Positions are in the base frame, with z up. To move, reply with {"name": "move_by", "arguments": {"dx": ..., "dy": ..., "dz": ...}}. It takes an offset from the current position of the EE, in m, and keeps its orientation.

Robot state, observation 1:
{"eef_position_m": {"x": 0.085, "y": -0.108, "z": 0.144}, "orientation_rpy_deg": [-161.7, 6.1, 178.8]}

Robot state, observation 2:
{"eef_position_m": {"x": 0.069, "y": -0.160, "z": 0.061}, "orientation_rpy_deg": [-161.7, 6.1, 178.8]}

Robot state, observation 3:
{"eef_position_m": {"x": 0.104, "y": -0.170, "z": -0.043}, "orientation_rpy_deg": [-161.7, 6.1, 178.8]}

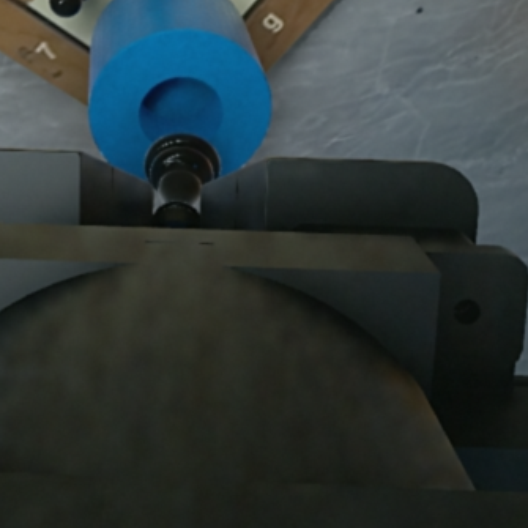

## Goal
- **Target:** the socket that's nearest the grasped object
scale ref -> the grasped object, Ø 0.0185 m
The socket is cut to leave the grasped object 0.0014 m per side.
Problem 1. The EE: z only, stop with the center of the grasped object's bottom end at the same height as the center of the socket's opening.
{"name": "move_by", "arguments": {"dx": 0.000, "dy": 0.000, "dz": -0.012}}
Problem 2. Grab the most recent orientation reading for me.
[-161.7, 6.1, 178.8]
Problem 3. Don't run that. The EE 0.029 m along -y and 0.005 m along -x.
{"name": "move_by", "arguments": {"dx": -0.005, "dy": -0.029, "dz": 0.000}}
